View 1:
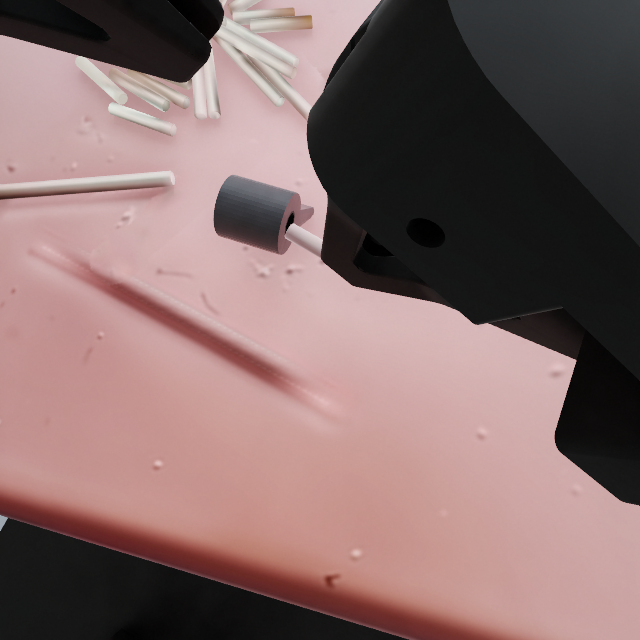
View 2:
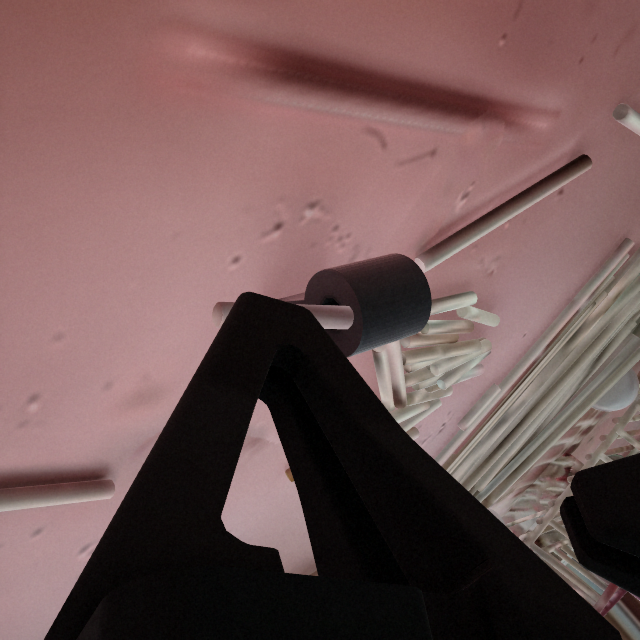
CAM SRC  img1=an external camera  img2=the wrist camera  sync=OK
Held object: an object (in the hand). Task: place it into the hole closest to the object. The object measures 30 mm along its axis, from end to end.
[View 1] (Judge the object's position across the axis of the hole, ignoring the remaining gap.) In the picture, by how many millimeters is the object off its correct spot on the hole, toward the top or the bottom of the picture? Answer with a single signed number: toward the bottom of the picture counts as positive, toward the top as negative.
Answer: +1.8 mm
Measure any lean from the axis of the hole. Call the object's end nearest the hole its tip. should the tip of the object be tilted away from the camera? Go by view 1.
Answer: yes
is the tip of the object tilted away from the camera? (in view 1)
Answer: no
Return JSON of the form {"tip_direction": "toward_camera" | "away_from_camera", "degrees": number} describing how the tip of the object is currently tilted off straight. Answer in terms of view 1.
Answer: {"tip_direction": "toward_camera", "degrees": 6}
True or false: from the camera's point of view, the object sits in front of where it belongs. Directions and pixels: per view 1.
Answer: True
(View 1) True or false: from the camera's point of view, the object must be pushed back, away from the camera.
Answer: True
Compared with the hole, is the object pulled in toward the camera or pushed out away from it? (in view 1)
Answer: Pulled in
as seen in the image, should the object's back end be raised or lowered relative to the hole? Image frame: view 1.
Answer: it should be raised.
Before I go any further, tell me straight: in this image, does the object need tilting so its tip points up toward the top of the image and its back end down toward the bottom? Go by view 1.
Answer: No
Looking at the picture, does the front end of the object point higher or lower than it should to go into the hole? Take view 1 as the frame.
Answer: higher
